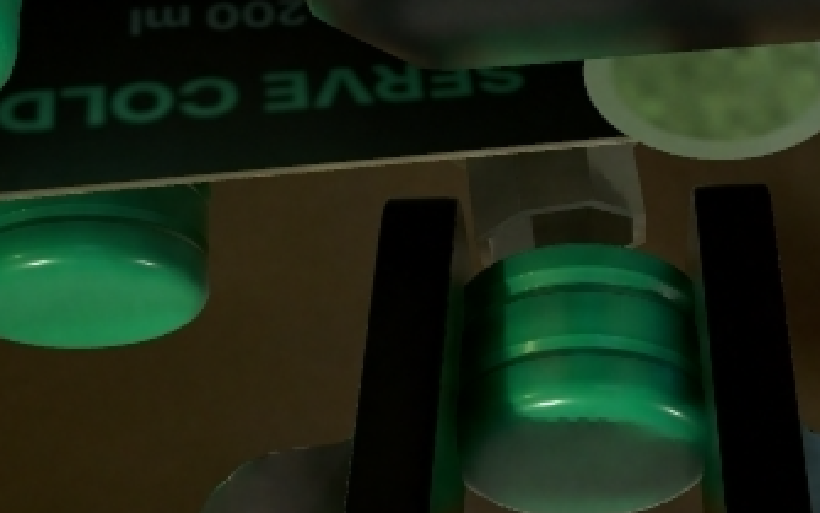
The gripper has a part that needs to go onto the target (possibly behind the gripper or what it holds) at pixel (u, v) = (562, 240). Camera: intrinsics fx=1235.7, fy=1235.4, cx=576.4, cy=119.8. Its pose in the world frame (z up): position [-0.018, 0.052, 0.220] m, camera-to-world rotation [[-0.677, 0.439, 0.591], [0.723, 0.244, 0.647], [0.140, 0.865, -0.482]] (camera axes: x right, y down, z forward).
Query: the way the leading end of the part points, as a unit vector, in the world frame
[0.07, 0.23, -0.97]
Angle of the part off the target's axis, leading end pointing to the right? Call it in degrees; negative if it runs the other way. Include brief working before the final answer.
Leading end at (579, 314)
10 mm back along its center line: (581, 402)
If it were straight, that would be at (593, 410)
The difference has a component of 11.1 px to the left
At about 10.31 px/mm, that's 11.1 / 10.31 = 1.1 mm
Its tail end leans asin(1.1 / 10) = 6° that way, so its leading end points to the right
=> +6
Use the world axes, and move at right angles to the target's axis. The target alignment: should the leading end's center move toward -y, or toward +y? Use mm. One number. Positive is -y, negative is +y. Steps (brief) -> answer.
Move to the right ≈ -0.6 mm, along [-0.72, 0.69, 0.00]
Move further from the camera ≈ 9.4 mm, along [0.69, 0.72, 0.00]
y: -0.6 × 0.69 + 9.4 × 0.72 = 6.4 mm
=> -6.4
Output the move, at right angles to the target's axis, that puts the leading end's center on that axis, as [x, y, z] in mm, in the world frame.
[7.0, 6.3, 0.0]
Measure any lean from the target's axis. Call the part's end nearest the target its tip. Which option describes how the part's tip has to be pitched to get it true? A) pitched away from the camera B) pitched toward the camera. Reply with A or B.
B
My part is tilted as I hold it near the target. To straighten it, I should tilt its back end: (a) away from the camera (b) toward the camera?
a
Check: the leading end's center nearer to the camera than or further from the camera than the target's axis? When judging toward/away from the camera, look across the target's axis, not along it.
Nearer
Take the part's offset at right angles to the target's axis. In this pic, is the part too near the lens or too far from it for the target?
Too near
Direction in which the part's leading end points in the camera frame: [-0.02, -0.75, 0.66]
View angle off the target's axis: 67 deg
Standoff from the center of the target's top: 12.3 mm
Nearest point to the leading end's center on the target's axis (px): (577, 344)
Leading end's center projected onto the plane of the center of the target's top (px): (562, 205)
